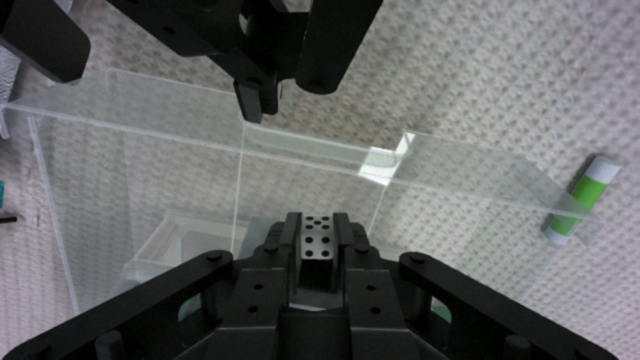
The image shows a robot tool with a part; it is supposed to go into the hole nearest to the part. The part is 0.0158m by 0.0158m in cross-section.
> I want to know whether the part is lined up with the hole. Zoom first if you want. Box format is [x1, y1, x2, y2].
[270, 210, 380, 320]
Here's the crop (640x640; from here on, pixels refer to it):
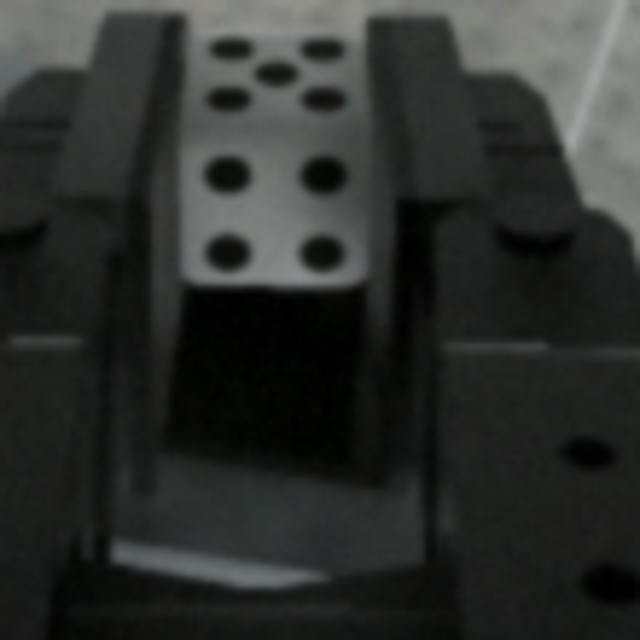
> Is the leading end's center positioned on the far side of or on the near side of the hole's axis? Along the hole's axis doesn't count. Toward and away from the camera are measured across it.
far side
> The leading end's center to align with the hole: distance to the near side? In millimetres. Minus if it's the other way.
+5.8
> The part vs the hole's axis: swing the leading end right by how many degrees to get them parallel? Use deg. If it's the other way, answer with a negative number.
-13
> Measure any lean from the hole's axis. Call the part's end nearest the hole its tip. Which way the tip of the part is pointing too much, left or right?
It points too much to the right.
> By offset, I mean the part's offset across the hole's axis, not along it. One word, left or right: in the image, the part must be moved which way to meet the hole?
right
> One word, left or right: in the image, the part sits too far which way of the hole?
left
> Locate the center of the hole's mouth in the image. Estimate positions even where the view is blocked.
[259, 353]
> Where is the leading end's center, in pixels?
[275, 235]
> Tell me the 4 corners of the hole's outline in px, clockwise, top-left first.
[147, 246], [377, 287], [383, 472], [124, 427]
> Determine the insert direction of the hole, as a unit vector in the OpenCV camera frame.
[-0.21, 0.85, 0.48]
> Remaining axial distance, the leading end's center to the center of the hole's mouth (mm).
7.6 mm
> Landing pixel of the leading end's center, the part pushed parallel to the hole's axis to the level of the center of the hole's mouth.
[256, 301]
